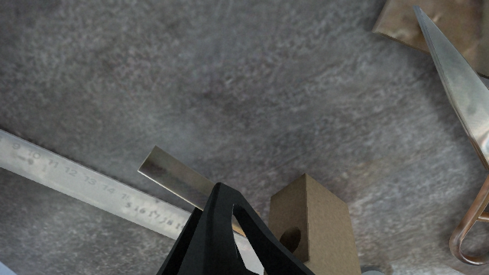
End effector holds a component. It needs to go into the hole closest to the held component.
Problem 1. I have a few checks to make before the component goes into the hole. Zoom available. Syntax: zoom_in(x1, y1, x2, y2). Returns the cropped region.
zoom_in(150, 95, 330, 275)
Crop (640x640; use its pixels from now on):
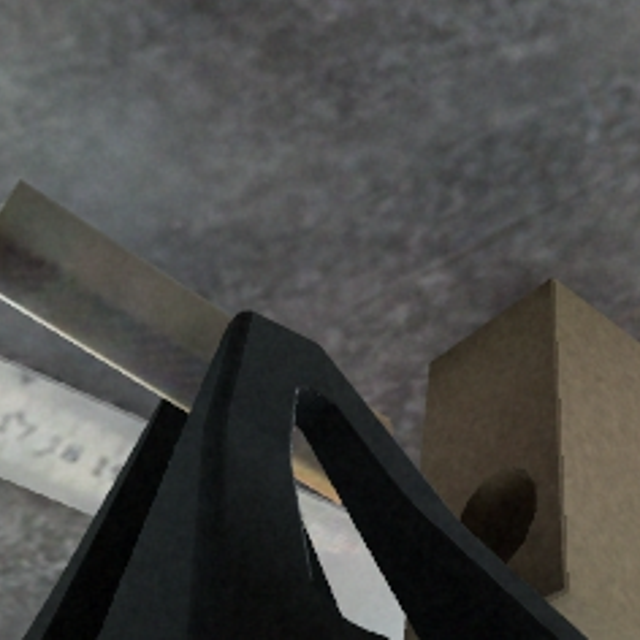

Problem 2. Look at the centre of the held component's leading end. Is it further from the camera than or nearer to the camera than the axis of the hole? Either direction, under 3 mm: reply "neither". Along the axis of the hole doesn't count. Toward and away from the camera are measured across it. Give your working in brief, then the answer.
Leading end at (362, 460), hole at (494, 520)
Gap along the axis ≈ 17.8 mm
Pushed straight in, it lands at (453, 519)
Its miss has a component of 36.6 px further from the camera
Scale that way ≈ 3.96 px/mm
Offset = 36.6 / 3.96 = 9.2 mm
So: Further

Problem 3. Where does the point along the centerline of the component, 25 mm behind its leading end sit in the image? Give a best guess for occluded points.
(222, 373)

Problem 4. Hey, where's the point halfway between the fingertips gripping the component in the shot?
(242, 367)

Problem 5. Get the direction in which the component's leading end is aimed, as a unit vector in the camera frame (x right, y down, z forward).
[0.78, 0.57, 0.27]
